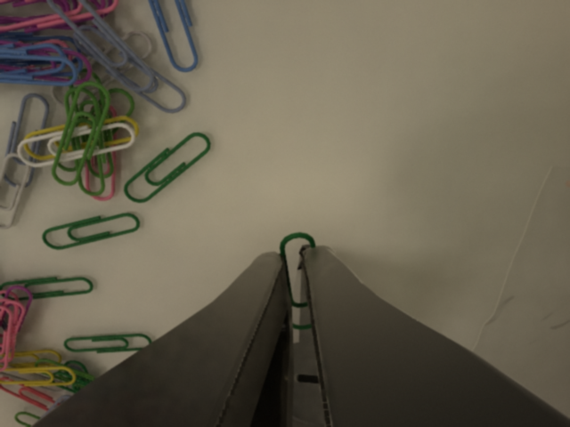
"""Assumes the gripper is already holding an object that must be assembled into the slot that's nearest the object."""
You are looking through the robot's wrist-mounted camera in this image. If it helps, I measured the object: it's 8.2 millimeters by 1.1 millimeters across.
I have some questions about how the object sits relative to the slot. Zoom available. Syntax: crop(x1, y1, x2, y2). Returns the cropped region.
crop(190, 180, 420, 410)
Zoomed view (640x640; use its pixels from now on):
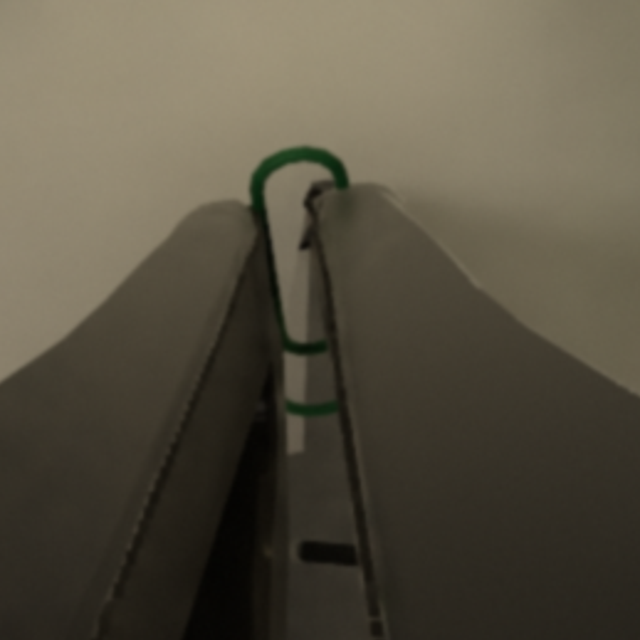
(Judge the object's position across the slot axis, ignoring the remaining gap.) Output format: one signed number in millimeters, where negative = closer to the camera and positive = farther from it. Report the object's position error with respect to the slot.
2.9
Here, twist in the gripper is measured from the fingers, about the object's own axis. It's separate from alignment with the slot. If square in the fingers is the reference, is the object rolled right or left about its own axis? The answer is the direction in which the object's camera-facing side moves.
Right
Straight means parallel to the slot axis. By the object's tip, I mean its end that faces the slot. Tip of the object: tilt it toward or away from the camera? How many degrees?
Toward, 12°
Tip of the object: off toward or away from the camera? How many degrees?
Away, 12°
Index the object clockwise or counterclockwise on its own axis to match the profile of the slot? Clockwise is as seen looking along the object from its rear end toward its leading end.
Clockwise
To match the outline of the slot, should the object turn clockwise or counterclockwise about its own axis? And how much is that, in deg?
Clockwise, 8°
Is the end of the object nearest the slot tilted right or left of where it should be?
right
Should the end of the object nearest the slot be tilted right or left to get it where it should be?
left
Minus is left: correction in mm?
5.0 mm
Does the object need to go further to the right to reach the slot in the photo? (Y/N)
Y
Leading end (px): [323, 413]
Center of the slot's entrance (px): [351, 555]
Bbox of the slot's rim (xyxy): [296, 539, 406, 571]
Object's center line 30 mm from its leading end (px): [287, 164]
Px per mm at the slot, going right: 11.8
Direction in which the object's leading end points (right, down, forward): [0.11, 0.71, 0.69]
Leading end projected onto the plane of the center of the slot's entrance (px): [301, 514]
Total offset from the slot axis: 5.7 mm
